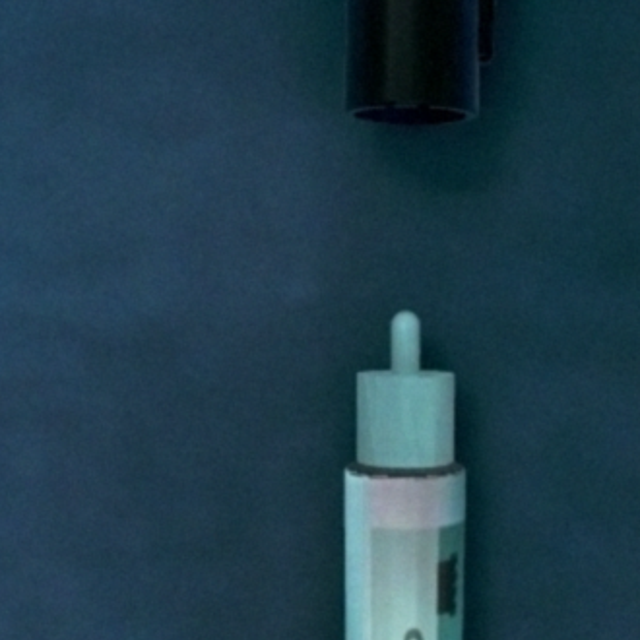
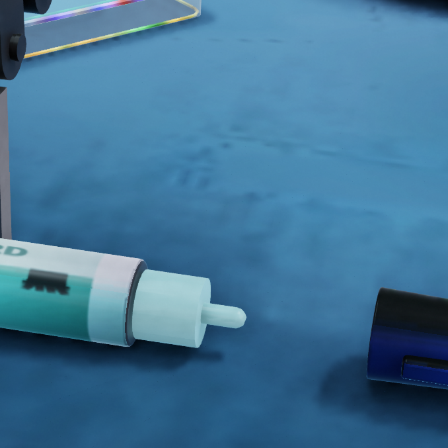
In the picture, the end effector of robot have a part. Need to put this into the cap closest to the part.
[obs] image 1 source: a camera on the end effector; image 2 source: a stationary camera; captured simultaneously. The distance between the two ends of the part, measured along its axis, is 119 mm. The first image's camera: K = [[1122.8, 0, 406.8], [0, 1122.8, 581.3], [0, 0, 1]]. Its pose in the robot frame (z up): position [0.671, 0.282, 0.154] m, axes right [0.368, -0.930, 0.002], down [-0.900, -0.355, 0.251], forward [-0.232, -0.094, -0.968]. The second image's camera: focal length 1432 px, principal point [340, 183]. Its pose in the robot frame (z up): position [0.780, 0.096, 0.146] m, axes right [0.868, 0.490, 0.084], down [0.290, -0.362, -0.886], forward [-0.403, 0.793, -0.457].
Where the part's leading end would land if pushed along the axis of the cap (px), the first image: [407, 117]
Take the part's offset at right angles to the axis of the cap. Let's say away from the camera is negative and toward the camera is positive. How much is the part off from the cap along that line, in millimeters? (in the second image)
-1 mm
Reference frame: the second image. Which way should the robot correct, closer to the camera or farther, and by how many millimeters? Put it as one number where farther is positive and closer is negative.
-1 mm
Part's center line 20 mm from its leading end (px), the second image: [136, 303]
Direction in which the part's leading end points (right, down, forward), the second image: [0.99, 0.14, -0.09]
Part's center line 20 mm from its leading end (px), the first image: [405, 467]
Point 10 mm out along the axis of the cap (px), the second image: [317, 324]
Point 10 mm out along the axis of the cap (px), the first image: [409, 202]
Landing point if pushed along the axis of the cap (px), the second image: [373, 338]
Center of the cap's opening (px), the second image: [373, 332]
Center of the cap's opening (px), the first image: [410, 115]
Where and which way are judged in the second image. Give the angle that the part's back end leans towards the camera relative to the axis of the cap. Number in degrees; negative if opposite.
0
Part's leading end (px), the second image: [246, 319]
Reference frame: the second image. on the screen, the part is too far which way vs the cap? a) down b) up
a
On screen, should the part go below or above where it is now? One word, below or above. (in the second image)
above
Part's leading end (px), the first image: [405, 310]
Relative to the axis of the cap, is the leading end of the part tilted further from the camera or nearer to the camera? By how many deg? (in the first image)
0°
